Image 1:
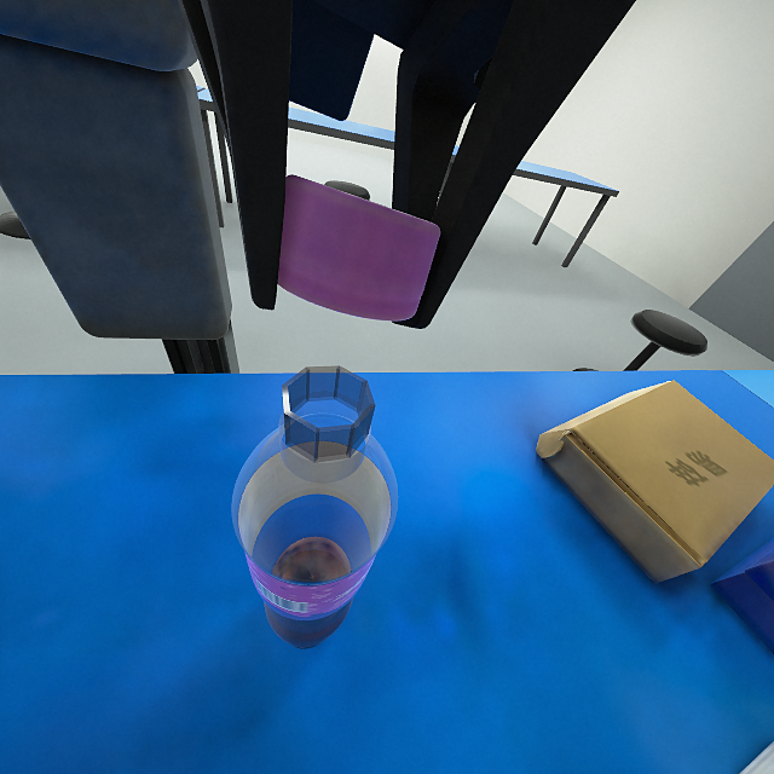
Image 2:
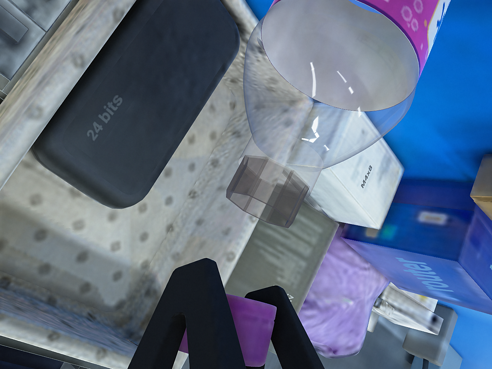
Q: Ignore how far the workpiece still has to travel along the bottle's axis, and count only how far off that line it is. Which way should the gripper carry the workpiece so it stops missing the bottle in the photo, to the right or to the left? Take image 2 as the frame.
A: It should carry it to the left.

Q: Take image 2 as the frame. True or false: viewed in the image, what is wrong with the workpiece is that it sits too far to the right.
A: True

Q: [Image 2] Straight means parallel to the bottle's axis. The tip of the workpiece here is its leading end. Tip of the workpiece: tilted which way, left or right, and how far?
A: 15° to the left

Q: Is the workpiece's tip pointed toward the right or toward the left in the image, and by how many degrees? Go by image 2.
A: Toward the left, 15°

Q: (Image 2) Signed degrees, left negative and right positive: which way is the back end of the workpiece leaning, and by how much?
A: +15°
